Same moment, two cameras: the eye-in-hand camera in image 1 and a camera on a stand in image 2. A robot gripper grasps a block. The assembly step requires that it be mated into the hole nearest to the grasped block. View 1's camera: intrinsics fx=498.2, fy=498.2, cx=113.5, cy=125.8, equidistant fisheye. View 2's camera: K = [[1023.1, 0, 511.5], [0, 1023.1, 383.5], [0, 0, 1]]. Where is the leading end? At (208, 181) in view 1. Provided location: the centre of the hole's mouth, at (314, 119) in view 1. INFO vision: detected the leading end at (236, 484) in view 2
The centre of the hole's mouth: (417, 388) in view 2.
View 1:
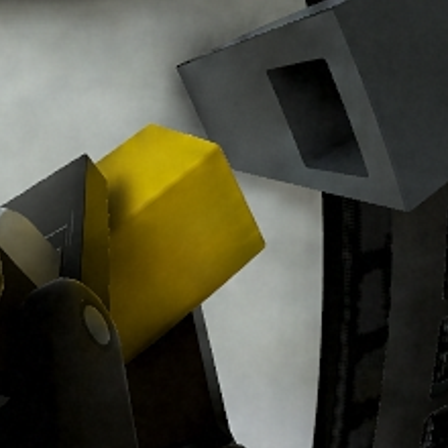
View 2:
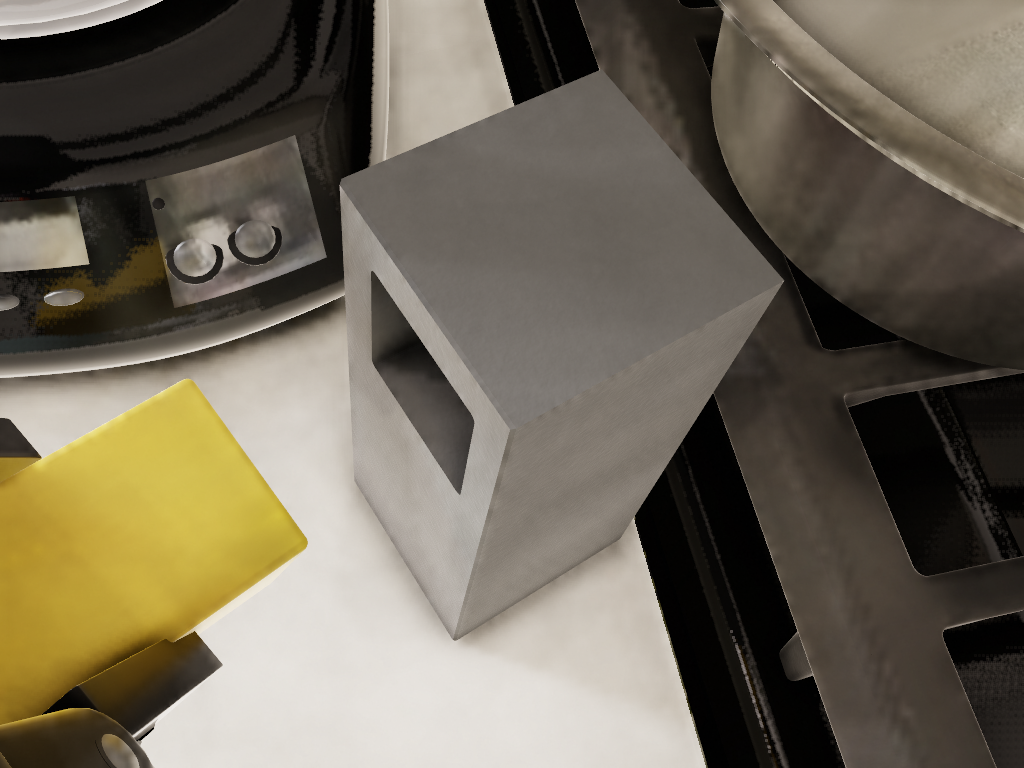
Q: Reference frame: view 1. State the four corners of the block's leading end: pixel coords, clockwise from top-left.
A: (150, 120), (220, 141), (269, 246), (199, 209)

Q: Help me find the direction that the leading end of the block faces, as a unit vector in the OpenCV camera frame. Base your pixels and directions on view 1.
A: [0.79, -0.57, 0.25]

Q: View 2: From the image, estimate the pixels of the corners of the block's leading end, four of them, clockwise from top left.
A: (190, 372), (313, 543), (276, 579), (172, 435)

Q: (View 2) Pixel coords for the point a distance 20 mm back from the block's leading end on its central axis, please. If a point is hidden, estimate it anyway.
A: (103, 569)

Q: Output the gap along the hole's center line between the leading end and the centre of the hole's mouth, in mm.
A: 29.1

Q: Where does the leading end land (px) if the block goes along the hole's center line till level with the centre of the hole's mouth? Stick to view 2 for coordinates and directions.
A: (419, 390)

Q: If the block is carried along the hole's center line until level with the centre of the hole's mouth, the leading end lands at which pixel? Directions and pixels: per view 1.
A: (315, 121)

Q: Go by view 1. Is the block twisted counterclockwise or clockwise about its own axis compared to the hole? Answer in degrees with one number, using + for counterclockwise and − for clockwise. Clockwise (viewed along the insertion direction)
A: -14

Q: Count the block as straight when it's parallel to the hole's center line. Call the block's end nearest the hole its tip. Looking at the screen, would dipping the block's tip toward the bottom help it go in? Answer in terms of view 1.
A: Yes

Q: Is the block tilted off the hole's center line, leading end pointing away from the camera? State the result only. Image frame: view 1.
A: Yes

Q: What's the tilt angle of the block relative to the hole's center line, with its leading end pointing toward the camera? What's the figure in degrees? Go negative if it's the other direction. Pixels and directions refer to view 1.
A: -5

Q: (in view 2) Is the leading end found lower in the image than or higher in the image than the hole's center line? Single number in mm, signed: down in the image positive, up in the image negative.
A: 0.4
